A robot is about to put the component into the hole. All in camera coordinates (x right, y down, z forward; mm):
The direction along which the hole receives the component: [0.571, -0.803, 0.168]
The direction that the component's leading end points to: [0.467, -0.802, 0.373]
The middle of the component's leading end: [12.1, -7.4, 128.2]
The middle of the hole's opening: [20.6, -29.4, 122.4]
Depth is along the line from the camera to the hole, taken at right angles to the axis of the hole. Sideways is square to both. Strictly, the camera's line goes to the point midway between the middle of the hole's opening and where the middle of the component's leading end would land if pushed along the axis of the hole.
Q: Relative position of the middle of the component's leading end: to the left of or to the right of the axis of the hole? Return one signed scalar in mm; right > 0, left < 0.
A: 5.7

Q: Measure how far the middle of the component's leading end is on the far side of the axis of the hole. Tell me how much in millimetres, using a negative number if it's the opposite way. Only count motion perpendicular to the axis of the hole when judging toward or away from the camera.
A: 9.7

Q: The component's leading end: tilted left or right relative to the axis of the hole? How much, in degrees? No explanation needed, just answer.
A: Left, 5°

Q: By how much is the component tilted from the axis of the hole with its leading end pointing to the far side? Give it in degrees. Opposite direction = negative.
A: 12
